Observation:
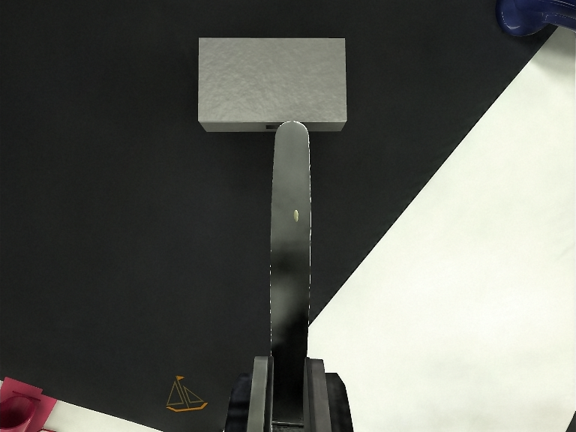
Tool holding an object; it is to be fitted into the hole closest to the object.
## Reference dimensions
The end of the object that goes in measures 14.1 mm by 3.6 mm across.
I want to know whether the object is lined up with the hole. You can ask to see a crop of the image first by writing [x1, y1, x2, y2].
[210, 70, 380, 240]
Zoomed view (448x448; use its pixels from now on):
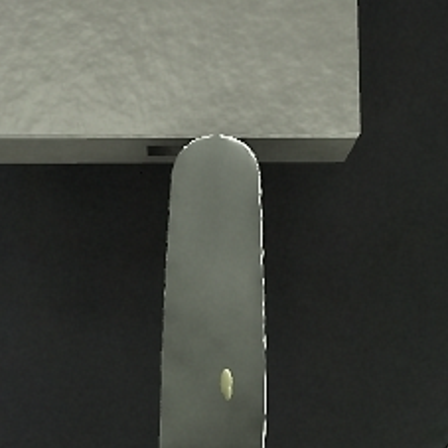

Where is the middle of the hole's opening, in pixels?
(196, 150)

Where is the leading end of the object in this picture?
(216, 138)

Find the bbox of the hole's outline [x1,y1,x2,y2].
[145, 145, 248, 156]

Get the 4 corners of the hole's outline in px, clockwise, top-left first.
(145, 145), (248, 145), (245, 155), (147, 156)

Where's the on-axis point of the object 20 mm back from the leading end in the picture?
(215, 282)

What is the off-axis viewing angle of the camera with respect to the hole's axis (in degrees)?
70°

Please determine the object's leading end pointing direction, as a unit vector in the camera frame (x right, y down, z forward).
[0.01, -1.00, -0.04]

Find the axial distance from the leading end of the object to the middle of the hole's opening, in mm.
1.2 mm

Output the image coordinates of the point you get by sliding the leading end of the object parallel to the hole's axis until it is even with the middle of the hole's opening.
(216, 130)

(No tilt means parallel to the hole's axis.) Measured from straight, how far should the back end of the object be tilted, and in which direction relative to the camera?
6°, toward the camera

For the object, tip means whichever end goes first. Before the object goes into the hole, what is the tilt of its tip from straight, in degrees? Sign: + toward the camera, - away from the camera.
+6°

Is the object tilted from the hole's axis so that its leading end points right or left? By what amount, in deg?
Right, 1°

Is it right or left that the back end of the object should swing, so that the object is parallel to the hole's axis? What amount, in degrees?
Right, 1°

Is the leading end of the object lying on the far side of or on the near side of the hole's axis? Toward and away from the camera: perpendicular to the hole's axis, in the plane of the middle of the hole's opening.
Near side

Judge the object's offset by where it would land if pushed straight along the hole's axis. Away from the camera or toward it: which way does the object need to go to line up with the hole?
away

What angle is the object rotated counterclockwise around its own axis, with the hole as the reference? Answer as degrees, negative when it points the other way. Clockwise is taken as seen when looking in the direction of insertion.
6

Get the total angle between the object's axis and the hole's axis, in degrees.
6°

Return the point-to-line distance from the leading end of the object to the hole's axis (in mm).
8.4 mm
